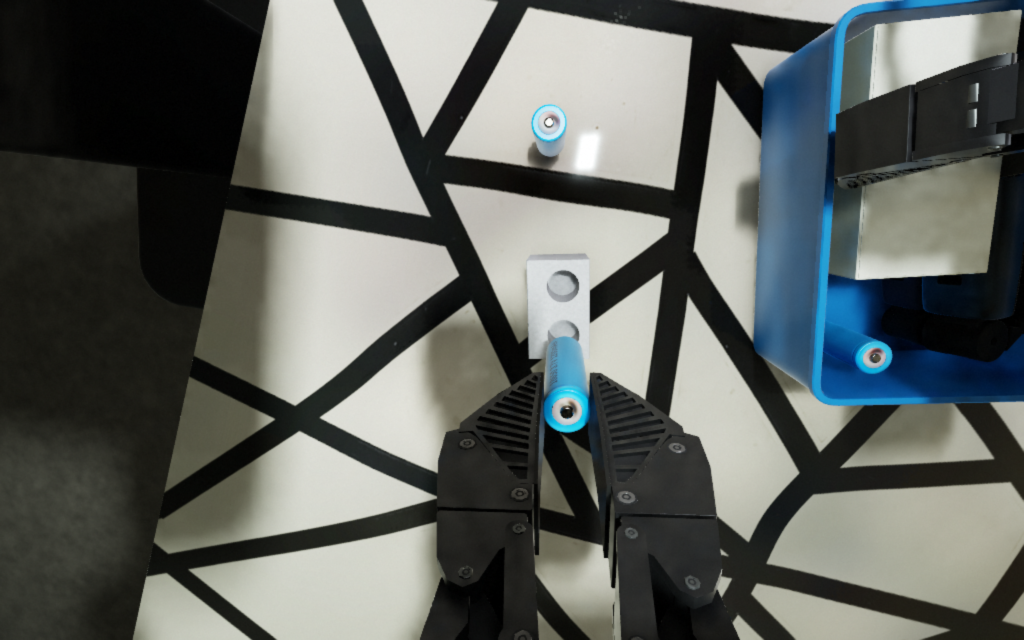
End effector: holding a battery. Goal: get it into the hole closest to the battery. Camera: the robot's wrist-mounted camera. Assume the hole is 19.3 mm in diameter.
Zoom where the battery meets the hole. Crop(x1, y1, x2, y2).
crop(500, 250, 640, 390)
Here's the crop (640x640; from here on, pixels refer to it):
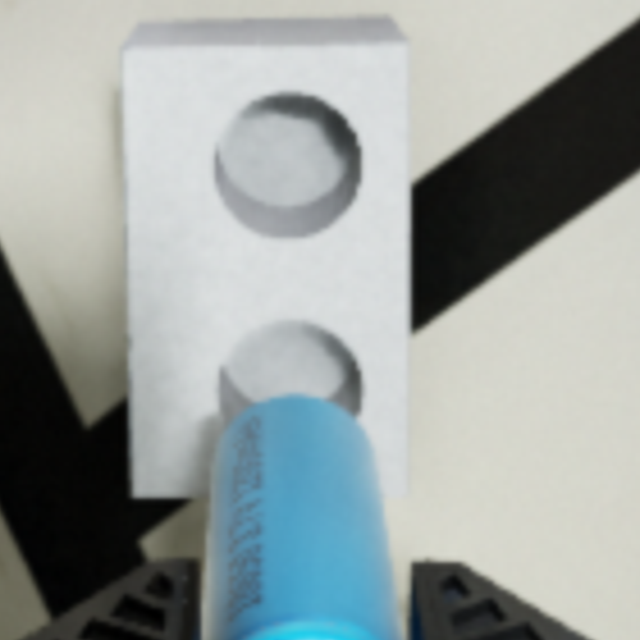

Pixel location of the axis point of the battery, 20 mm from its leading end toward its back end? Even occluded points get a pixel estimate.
(297, 535)

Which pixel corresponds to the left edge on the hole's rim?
(216, 389)

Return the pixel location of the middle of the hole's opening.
(290, 391)

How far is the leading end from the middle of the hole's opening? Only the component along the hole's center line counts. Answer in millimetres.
Hard to tell when looking along the axis: roughly 32 to 62 mm. A side view would settle it.

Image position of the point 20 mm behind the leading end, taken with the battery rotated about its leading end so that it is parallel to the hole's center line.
(297, 524)

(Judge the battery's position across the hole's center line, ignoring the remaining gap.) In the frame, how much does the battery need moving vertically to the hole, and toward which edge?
2.8 mm, toward the bottom edge

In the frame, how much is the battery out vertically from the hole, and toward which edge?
2.8 mm, toward the top edge

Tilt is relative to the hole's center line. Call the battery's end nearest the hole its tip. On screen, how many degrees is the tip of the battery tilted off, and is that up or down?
3°, up

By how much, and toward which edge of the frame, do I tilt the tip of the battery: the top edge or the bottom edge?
3° toward the bottom edge

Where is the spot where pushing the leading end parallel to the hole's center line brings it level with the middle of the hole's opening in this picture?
(289, 370)

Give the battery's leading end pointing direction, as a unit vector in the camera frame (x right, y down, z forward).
[0.09, -0.27, 0.96]

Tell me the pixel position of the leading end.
(294, 470)
